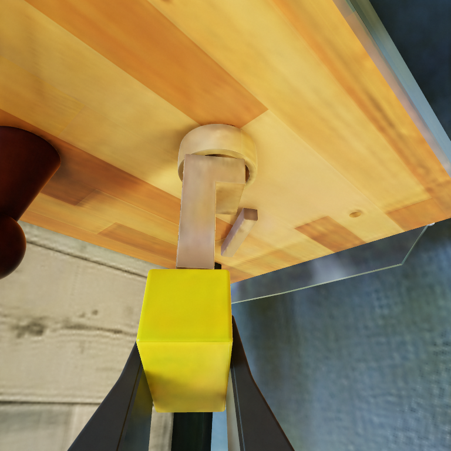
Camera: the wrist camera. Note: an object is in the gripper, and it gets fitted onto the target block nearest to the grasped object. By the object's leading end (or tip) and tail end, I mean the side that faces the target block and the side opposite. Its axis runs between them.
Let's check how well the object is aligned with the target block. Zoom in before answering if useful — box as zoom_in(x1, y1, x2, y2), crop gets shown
zoom_in(70, 261, 260, 451)
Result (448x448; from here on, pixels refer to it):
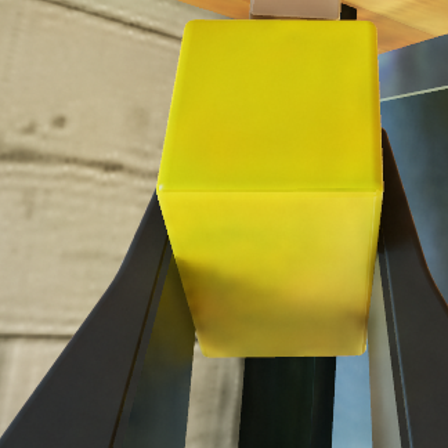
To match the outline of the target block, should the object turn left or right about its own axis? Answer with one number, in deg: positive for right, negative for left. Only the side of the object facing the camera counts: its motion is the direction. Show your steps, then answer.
Across its leading end, its midline runs from (203, 125) to (368, 125)
Matched to the target block, that would run from (203, 121) to (368, 128)
So it's rolled about 4° left
Answer: 4
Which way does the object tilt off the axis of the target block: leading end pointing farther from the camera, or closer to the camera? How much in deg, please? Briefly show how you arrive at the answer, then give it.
If it were straight, the object would be seen about 76° from end-on
It's seen about 58° from end-on
Its tail end leans 76 - 58 = 18° closer to the camera, so its leading end points farther from the camera
Answer: Farther, 18 degrees
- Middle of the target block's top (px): (292, 46)
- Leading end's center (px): (286, 125)
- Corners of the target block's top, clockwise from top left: (249, 15), (341, 20), (328, 72), (250, 69)
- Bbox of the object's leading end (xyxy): [184, 15, 377, 206]
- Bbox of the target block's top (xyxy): [249, 15, 341, 72]
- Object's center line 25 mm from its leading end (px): (279, 267)
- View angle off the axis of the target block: 71 degrees
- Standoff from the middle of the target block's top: 14.3 mm
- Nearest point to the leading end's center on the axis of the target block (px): (288, 125)
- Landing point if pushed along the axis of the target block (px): (290, 46)
